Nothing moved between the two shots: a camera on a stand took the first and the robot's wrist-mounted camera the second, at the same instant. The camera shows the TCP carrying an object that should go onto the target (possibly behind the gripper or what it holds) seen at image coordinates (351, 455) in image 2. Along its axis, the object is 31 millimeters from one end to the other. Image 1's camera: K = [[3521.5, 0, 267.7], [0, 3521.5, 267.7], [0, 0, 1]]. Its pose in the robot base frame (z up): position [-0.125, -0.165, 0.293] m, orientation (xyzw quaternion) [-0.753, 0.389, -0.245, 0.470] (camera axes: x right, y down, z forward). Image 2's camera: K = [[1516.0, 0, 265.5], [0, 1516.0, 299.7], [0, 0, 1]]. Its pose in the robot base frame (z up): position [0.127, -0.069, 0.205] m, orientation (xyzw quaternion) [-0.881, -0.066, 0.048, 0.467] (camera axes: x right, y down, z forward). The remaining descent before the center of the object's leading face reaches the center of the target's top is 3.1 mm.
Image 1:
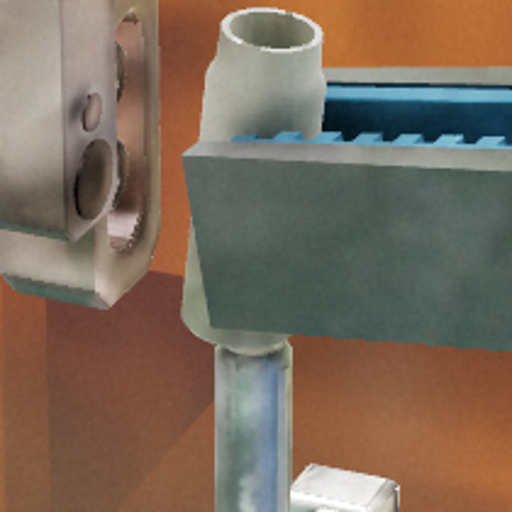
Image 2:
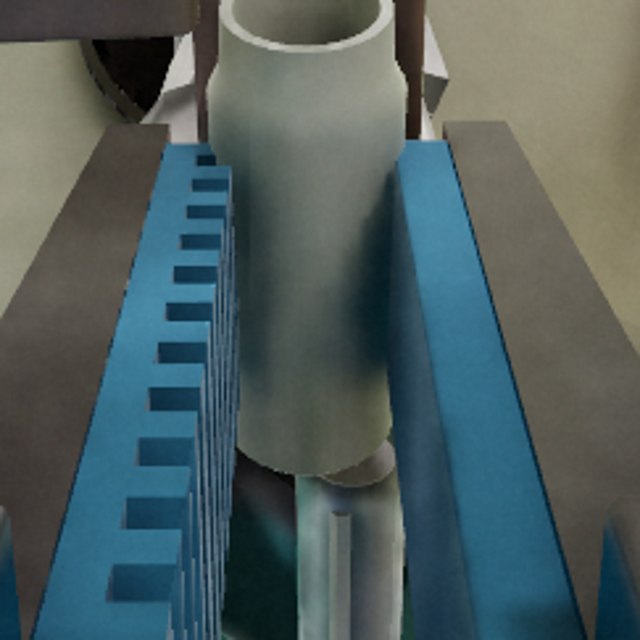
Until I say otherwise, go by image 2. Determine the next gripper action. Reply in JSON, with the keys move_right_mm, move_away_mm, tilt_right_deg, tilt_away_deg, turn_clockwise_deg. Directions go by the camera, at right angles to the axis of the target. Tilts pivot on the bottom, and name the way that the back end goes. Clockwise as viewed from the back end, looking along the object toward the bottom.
{"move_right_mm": 2.9, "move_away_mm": -0.1, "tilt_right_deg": 0, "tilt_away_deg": 6, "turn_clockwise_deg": 0}
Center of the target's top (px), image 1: (253, 339)
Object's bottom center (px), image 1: (238, 322)
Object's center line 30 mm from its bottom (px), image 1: (271, 35)
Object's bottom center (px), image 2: (308, 418)
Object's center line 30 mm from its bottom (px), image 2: (305, 15)
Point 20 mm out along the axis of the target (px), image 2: (355, 196)
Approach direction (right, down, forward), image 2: [0.02, 0.83, 0.56]
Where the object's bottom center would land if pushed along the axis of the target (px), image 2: (308, 454)
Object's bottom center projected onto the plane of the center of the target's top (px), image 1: (238, 351)
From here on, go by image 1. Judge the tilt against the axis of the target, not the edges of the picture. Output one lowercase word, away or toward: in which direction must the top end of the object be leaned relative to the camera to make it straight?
away
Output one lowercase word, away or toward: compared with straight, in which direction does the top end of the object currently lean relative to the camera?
toward
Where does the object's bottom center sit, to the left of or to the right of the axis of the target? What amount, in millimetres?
Left, 1.4 mm
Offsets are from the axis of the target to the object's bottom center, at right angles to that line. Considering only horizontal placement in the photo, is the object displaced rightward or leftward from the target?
It's displaced leftward.
